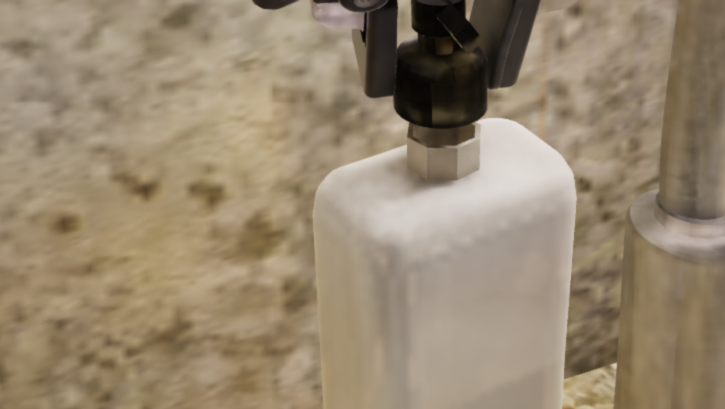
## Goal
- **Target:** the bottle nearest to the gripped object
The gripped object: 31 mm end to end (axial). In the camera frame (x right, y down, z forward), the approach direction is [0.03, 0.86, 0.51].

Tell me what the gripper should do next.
Move the gripped object 1.0 mm right and 1.6 mm towards the camera. Then guide it straight on.
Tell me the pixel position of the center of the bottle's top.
[444, 131]
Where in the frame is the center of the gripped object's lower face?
[440, 107]
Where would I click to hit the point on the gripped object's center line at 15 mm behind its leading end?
[439, 52]
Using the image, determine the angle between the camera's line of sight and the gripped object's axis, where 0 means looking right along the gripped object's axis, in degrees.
65
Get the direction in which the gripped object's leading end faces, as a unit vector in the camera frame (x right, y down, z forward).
[0.04, 0.87, 0.48]
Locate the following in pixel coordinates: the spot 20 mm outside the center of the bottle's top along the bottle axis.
[444, 58]
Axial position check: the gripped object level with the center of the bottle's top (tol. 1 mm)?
No
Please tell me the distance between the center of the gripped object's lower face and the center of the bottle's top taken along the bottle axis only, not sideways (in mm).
5.8
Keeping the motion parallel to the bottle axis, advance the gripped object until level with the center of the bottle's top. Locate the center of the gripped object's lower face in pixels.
[440, 128]
